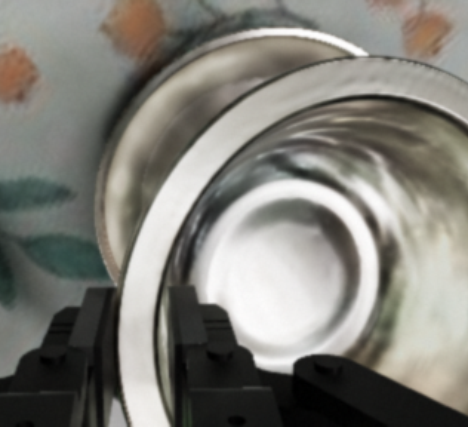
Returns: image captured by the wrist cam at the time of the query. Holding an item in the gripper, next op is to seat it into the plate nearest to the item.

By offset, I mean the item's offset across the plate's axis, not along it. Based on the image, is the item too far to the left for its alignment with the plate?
Yes

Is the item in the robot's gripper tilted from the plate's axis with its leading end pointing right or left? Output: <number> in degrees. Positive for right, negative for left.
-8

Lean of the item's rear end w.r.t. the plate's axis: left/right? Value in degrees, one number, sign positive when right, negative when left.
8

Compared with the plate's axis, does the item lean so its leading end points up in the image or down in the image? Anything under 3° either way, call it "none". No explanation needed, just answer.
Down

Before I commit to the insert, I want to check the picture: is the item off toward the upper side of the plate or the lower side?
It's off toward the lower side in the picture.

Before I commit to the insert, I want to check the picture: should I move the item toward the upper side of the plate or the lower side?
Move it toward the upper side in the picture.

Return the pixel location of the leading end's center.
(285, 281)

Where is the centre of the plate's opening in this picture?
(267, 205)

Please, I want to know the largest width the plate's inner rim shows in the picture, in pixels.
330 px

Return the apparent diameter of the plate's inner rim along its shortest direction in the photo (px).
291 px

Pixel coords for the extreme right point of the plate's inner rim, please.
(419, 197)

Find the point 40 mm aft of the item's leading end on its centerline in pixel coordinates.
(356, 314)

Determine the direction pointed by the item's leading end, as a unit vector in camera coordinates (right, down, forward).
[-0.29, -0.12, 0.95]

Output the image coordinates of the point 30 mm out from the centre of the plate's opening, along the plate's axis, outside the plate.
(292, 235)

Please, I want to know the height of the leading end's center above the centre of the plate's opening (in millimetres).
54.1 mm

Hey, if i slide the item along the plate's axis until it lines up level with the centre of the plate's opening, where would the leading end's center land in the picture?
(242, 219)

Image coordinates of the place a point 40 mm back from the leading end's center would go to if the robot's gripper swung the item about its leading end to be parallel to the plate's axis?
(333, 350)
